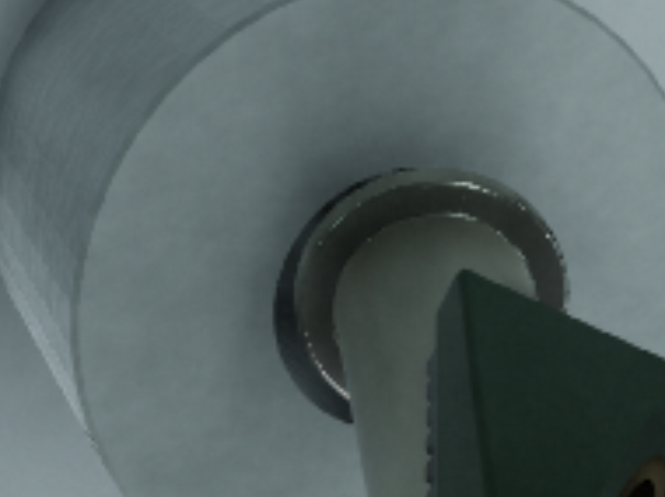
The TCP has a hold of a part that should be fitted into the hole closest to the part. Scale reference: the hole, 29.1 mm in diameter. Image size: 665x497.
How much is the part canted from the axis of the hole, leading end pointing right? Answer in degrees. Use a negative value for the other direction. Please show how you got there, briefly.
Leading end at x=428, y=289
10 mm back along its center line: x=442, y=337
If it were straight, that would be at x=468, y=322
The difference has a component of 23.7 px left
At about 9.91 px/mm, that's 23.7 / 9.91 = 2.4 mm
Its tail end leans asin(2.4 / 10) = 14° that way, so its leading end points right
Final answer: 14
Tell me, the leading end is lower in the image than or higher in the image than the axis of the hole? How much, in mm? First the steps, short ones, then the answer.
Leading end at x=428, y=289, hole at x=405, y=301
Gap along the axis ≈ 11.1 mm
Pushed straight in, it lands at x=389, y=255
Its miss has a component of 47.1 px toward the top of the picture
Scale that way ≈ 9.06 px/mm
Offset = 47.1 / 9.06 = 5.2 mm
Final answer: 5.2 mm higher
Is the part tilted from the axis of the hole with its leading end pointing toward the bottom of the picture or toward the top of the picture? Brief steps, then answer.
Leading end at x=428, y=289
10 mm back along its center line: x=442, y=337
If it were straight, that would be at x=468, y=322
The difference has a component of 13.3 px toward the bottom of the picture
At about 9.98 px/mm, that's 13.3 / 9.98 = 1.3 mm
Its tail end leans asin(1.3 / 10) = 7° that way, so its leading end points toward the top of the picture
Final answer: up
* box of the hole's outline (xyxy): [274, 167, 532, 430]
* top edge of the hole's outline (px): x=408, y=167
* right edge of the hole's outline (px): x=532, y=288
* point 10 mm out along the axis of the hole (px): x=441, y=333
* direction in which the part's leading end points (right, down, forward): [-0.04, -0.39, 0.92]
